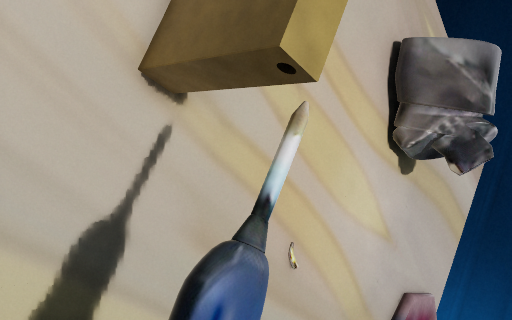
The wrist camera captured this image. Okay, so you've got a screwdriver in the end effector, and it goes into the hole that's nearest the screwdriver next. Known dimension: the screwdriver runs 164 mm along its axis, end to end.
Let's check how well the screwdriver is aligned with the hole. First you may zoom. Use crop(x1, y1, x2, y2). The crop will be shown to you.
crop(250, 60, 380, 190)
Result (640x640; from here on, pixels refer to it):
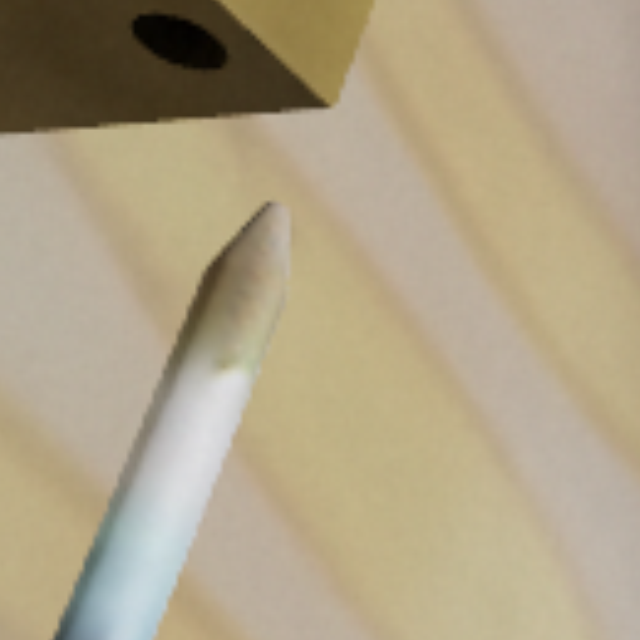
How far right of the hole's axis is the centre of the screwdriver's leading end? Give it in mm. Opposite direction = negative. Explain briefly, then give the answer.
Leading end at [277, 205], hole at [179, 42]
Gap along the axis ≈ 8.3 mm
Pushed straight in, it lands at [318, 94]
Its miss has a component of 148.0 px right
Scale that way ≈ 15.16 px/mm
Offset = 148.0 / 15.16 = 9.8 mm
Final answer: 9.8
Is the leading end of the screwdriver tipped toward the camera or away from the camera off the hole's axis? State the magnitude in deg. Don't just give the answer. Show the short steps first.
Leading end at [277, 205]
20 mm back along its center line: [175, 473]
If it were straight, that would be at [174, 483]
The difference has a component of 8.0 px toward the camera
At about 4.39 px/mm, that's 8.0 / 4.39 = 1.8 mm
Its back end leans asin(1.8 / 20) = 5° that way, so its leading end points away from the camera
Final answer: Away, 5°
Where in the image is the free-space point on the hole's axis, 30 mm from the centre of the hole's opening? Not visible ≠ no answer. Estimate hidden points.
[20, 451]
